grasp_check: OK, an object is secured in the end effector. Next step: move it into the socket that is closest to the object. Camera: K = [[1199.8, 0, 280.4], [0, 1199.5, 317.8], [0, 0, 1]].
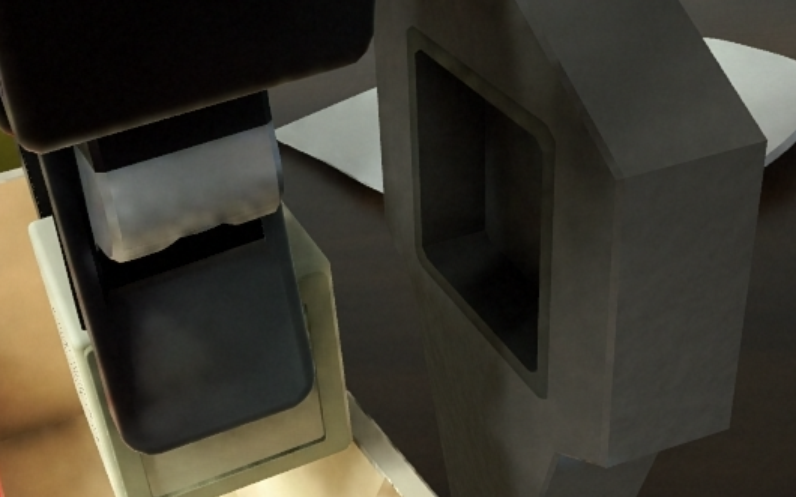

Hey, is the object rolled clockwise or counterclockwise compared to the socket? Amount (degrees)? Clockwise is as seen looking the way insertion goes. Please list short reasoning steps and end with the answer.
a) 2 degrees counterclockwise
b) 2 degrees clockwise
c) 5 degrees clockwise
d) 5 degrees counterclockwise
Across its leading end, its midline runs from (286, 201) to (314, 384)
Matched to the socket, that would run from (285, 199) to (315, 385)
So it's rolled about 2° clockwise
Final answer: b

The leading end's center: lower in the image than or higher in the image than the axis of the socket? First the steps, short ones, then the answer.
Leading end at (301, 297), socket at (473, 206)
Gap along the axis ≈ 23.1 mm
Pushed straight in, it lands at (467, 252)
Its miss has a component of 42.7 px down in the image
Scale that way ≈ 7.81 px/mm
Offset = 42.7 / 7.81 = 5.5 mm
Final answer: Lower

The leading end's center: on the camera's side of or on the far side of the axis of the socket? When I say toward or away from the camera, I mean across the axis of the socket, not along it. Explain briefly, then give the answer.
Leading end at (301, 297), socket at (473, 206)
Gap along the axis ≈ 23.1 mm
Pushed straight in, it lands at (467, 252)
Its miss has a component of 18.0 px away from the camera
Scale that way ≈ 2.96 px/mm
Offset = 18.0 / 2.96 = 6.1 mm
Final answer: Far side
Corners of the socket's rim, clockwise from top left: (413, 43), (543, 143), (538, 381), (422, 253)
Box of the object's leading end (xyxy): [245, 149, 359, 453]
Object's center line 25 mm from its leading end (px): (111, 359)
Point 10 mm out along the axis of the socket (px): (400, 226)
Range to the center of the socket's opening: 15.3 cm
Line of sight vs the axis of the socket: 68 degrees
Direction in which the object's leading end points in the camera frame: [0.93, -0.31, 0.20]
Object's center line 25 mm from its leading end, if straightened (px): (109, 349)
